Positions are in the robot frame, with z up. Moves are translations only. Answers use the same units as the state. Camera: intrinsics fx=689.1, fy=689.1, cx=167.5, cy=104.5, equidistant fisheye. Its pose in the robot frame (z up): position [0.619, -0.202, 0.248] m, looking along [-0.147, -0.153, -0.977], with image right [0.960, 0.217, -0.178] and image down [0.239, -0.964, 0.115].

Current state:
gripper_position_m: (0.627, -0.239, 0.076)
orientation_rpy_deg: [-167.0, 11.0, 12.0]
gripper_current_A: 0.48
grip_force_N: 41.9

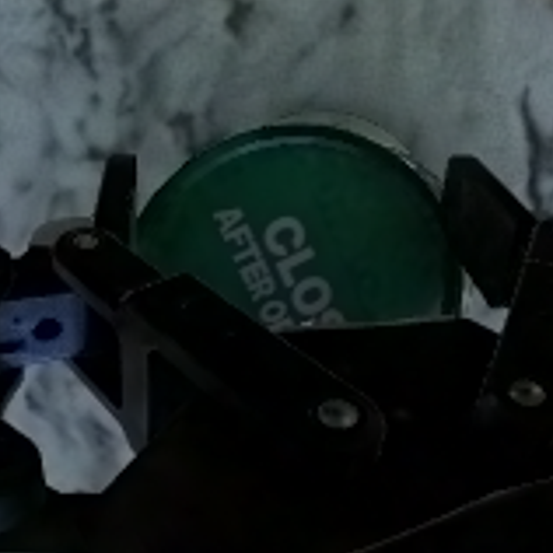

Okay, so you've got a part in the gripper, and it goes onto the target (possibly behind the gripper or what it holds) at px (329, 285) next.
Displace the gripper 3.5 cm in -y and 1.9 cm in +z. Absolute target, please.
(0.627, -0.274, 0.095)
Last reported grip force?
41.9 N
